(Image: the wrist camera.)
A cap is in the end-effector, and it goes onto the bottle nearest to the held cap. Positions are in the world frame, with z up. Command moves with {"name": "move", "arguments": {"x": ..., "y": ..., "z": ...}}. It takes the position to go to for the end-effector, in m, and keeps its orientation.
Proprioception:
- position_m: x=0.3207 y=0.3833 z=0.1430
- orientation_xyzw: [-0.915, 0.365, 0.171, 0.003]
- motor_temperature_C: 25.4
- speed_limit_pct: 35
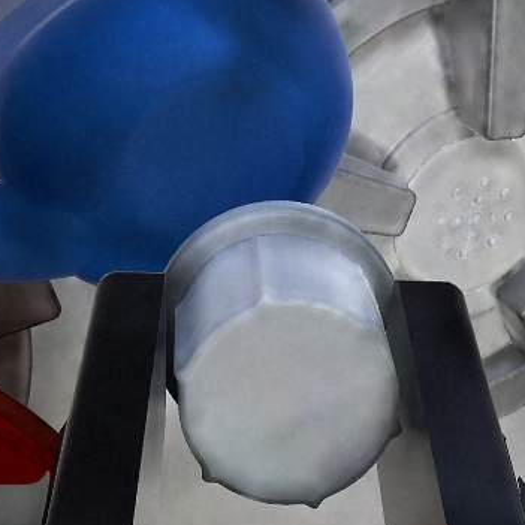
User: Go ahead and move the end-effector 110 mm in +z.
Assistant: {"name": "move", "arguments": {"x": 0.3207, "y": 0.3833, "z": 0.2530}}
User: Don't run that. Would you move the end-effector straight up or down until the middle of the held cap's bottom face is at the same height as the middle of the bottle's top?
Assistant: {"name": "move", "arguments": {"x": 0.3207, "y": 0.3833, "z": 0.1182}}
